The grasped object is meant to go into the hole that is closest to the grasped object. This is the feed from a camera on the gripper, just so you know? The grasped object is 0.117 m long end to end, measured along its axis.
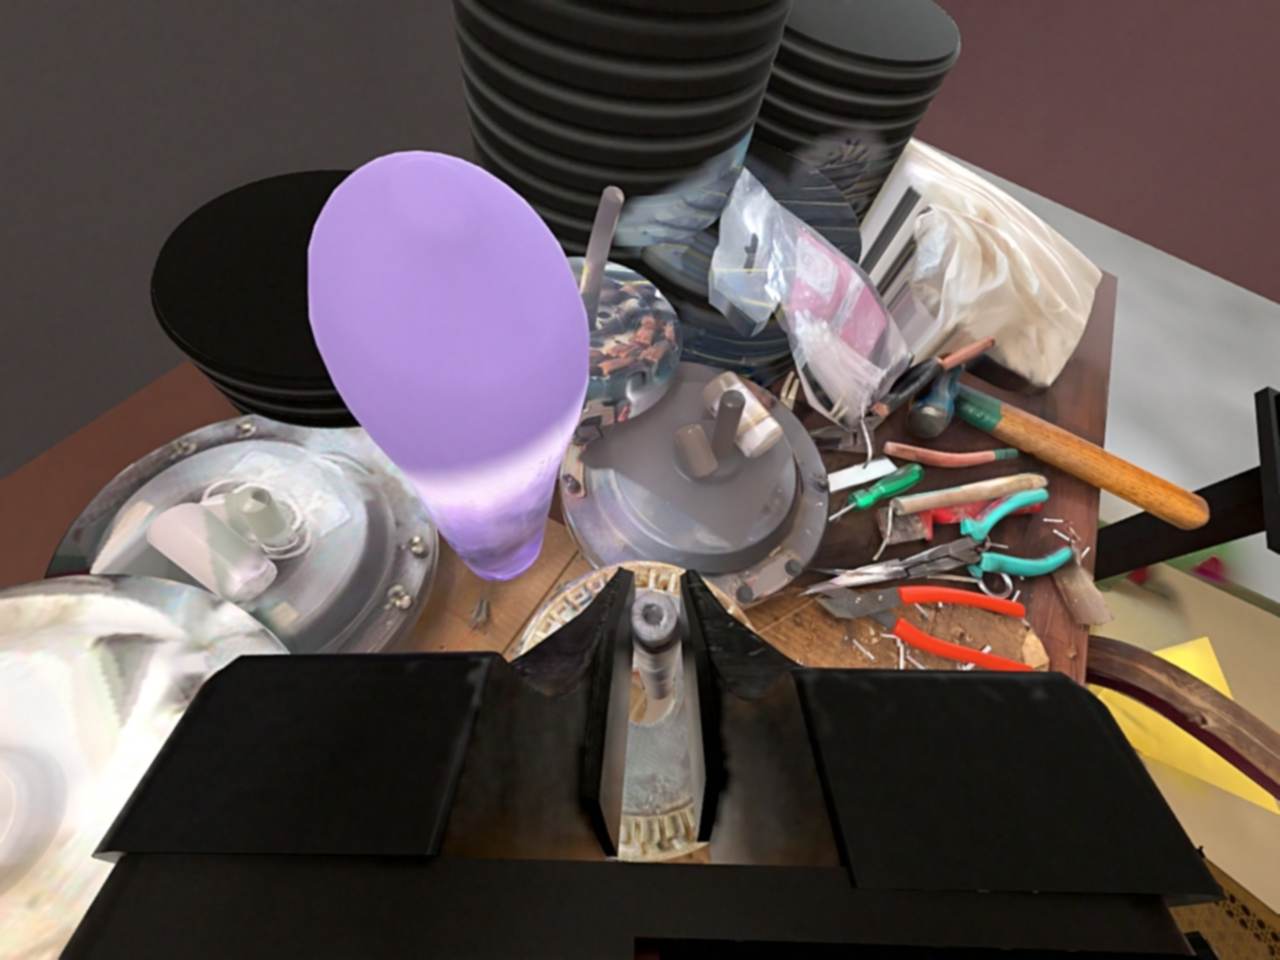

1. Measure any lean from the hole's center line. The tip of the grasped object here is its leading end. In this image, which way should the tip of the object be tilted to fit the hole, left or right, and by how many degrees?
Left, 10.3 degrees
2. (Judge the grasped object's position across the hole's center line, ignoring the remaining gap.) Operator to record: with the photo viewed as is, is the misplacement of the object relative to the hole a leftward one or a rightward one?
Rightward
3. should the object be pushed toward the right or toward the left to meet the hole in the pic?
toward the left
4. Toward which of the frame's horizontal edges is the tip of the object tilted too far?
Toward the bottom edge
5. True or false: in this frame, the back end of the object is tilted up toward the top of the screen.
True
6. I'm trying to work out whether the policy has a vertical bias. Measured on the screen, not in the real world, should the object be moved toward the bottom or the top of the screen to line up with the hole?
Bottom
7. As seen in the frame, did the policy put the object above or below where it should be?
Above
